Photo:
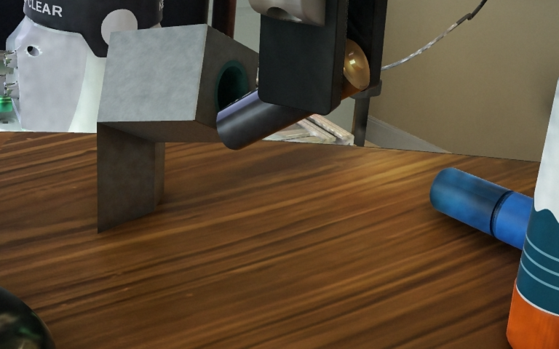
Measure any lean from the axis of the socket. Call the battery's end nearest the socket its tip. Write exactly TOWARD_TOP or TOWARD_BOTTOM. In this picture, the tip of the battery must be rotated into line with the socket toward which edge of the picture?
TOWARD_TOP
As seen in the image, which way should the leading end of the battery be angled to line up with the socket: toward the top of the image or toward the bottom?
top
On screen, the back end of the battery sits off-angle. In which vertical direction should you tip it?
Down
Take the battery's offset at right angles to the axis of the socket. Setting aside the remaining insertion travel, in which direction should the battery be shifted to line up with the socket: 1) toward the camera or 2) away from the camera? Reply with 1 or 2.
2
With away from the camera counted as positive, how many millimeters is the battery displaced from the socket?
-8.3 mm
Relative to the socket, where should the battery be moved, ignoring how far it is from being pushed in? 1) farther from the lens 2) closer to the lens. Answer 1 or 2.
1
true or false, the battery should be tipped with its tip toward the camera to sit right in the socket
true
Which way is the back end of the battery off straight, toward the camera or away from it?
Toward the camera, by 6°.
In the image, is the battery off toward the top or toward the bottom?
Bottom
